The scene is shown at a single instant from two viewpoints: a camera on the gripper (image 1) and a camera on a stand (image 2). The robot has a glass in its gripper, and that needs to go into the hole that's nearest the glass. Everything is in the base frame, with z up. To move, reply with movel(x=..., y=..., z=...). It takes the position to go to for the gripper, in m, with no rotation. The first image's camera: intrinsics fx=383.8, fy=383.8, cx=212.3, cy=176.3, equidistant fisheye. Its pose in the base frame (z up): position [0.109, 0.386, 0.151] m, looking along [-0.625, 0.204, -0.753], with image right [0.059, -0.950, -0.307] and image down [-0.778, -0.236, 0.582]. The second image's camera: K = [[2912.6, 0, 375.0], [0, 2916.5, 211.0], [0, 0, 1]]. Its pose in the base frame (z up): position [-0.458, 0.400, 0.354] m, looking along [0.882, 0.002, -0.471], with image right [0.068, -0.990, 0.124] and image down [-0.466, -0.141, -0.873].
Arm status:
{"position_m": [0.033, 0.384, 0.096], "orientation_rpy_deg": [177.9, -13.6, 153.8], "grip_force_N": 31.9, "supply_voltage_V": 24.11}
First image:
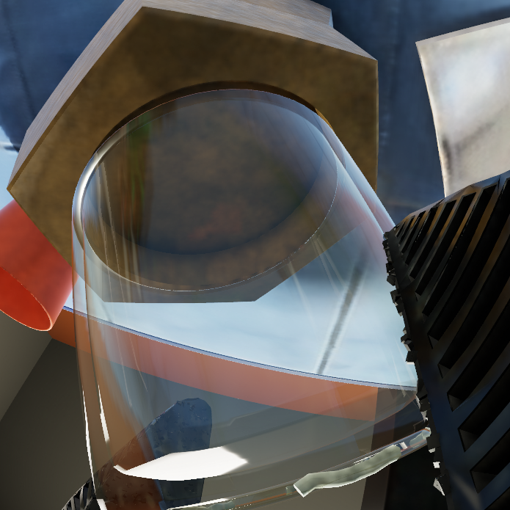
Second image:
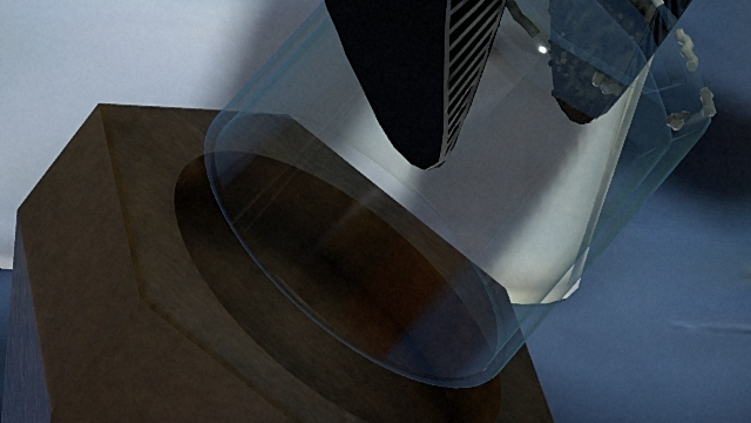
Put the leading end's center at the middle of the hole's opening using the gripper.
movel(x=0.028, y=0.386, z=0.087)
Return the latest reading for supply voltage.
24.11 V
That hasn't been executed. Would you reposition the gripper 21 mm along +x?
movel(x=0.054, y=0.384, z=0.096)
